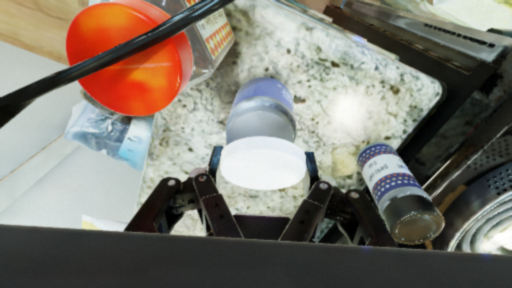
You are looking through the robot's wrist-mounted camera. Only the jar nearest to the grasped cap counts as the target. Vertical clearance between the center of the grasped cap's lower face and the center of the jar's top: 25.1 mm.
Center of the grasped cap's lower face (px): (262, 159)
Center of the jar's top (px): (259, 142)
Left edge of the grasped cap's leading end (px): (220, 157)
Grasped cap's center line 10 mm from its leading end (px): (262, 171)
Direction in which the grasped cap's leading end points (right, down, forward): [0.06, -0.84, 0.54]
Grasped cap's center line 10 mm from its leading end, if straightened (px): (262, 167)
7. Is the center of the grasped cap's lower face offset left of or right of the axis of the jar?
Right
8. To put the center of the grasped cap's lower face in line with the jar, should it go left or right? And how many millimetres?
3.5 mm left
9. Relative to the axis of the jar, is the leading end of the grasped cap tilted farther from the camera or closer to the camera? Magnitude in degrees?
25 deg closer
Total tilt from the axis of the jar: 25 deg
